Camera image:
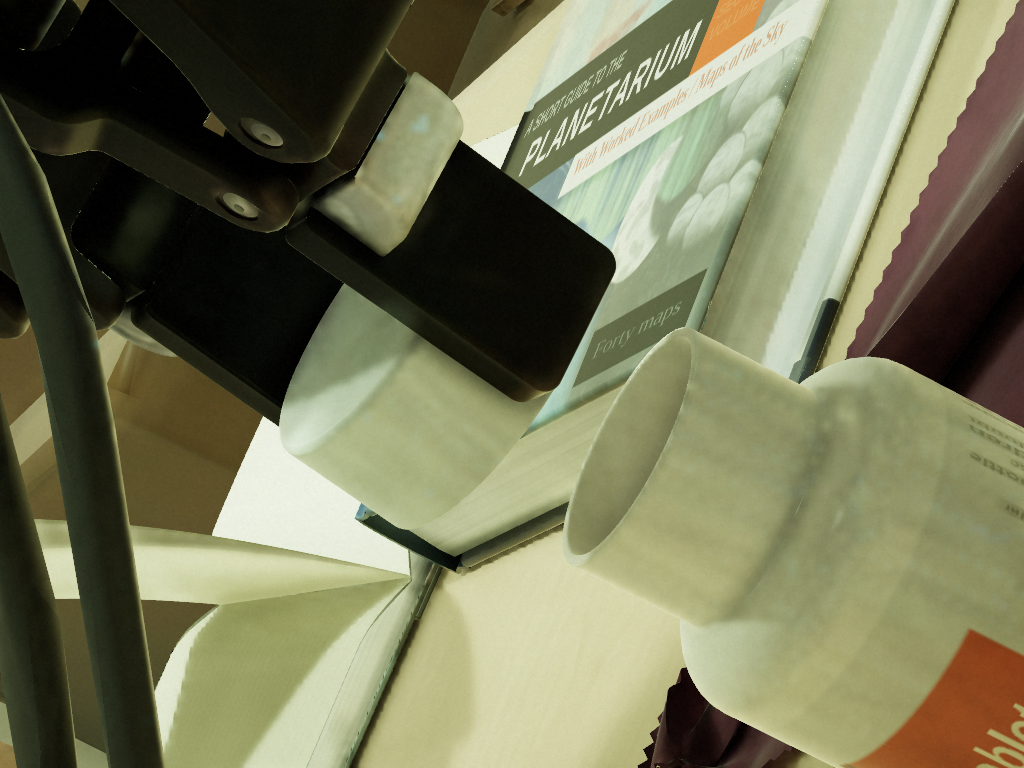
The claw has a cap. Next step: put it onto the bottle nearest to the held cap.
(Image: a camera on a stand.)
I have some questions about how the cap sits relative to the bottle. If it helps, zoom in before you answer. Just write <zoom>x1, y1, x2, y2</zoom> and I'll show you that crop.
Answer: <zoom>280, 0, 880, 600</zoom>
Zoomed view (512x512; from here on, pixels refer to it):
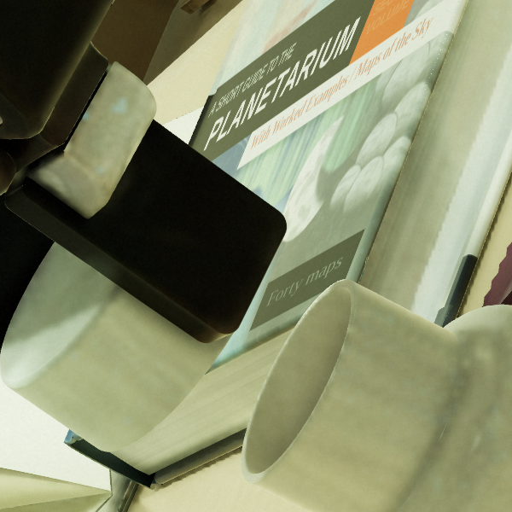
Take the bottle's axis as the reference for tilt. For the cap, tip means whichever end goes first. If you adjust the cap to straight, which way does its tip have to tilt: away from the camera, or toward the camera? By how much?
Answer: Toward the camera, 4 degrees
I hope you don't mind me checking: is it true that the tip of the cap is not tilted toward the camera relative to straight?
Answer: Yes
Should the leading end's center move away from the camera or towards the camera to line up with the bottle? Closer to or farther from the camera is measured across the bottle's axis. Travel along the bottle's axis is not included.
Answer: towards
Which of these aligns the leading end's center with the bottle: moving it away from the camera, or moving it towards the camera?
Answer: towards
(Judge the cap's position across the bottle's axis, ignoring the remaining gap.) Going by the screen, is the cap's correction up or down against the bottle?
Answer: The correction is up on the screen.
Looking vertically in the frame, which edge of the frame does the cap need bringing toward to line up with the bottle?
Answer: The top edge
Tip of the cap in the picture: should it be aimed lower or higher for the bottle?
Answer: higher
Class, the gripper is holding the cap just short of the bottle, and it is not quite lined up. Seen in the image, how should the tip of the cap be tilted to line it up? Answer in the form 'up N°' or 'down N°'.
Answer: up 7°
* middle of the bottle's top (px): (296, 379)
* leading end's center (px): (183, 327)
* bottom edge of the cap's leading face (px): (100, 450)
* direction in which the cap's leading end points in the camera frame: [0.78, 0.54, 0.30]
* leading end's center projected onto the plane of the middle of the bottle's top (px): (291, 382)
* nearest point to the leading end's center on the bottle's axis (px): (188, 324)
